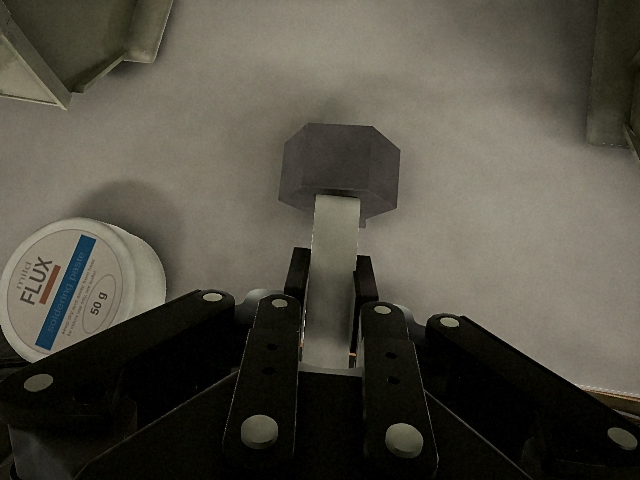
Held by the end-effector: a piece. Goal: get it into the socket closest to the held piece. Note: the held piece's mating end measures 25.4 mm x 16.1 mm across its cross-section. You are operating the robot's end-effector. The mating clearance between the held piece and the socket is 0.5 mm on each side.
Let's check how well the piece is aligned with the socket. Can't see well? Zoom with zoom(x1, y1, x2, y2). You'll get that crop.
zoom(220, 110, 500, 390)
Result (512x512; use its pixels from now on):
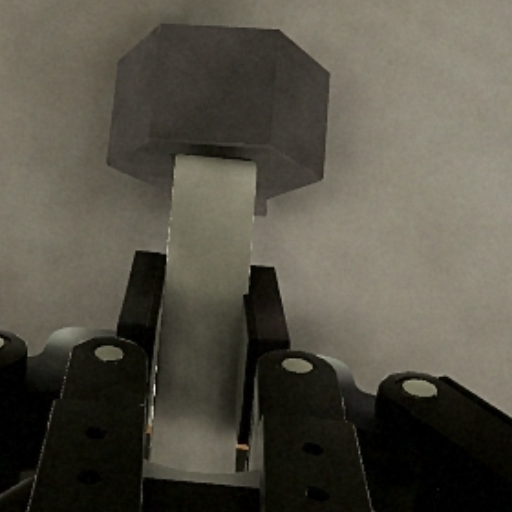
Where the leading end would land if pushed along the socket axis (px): [214, 156]
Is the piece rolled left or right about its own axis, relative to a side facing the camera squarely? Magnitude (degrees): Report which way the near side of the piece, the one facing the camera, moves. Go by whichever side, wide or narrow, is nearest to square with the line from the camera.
Right, 3°
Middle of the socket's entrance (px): [213, 173]
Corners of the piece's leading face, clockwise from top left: [176, 149], [258, 157], [246, 184], [173, 177]
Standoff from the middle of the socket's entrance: 2.6 mm
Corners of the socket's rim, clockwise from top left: [169, 153], [251, 158], [251, 191], [180, 186]
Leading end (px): [213, 168]
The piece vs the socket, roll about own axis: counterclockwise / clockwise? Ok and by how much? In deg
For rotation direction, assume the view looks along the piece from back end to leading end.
Clockwise, 6°
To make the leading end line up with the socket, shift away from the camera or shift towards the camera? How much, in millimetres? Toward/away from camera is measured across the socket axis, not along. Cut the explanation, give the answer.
Away, 13.1 mm
